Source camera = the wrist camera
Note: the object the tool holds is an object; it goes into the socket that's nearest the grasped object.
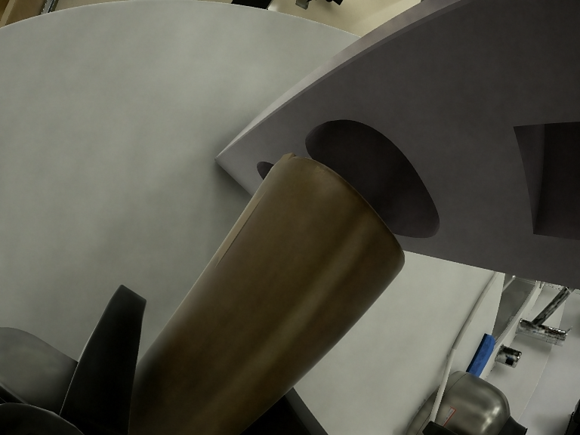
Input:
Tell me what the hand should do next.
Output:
Swing the object's tail end 5° toward the camera, pivoting on its leading end. Shift the object 2 mm right. Then slide it straight in.
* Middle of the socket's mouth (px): (371, 187)
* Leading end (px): (345, 210)
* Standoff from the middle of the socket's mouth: 8 mm
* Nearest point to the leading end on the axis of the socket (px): (352, 215)
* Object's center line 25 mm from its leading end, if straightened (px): (269, 309)
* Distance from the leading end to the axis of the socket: 2 mm
